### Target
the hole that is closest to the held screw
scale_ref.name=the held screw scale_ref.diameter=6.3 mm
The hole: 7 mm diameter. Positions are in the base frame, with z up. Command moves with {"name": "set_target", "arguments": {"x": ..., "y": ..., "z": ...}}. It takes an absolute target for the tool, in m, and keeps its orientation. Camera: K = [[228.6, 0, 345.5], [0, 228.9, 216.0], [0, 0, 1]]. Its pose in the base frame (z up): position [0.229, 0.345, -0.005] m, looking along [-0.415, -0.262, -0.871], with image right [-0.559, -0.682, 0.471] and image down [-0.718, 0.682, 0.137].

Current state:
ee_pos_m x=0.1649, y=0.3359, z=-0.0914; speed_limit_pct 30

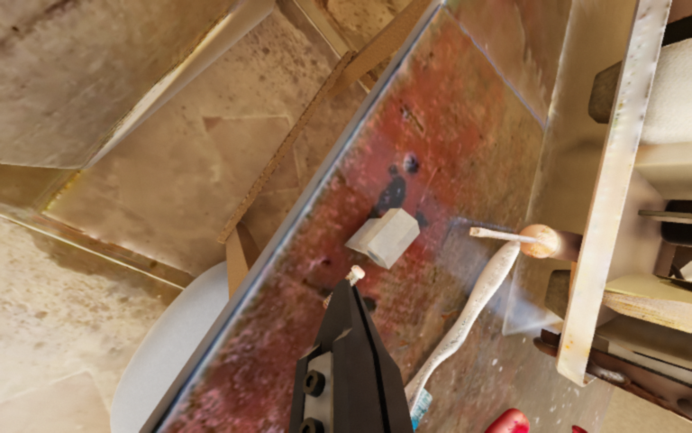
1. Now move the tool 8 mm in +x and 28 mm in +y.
{"name": "set_target", "arguments": {"x": 0.1729, "y": 0.3639, "z": -0.0914}}
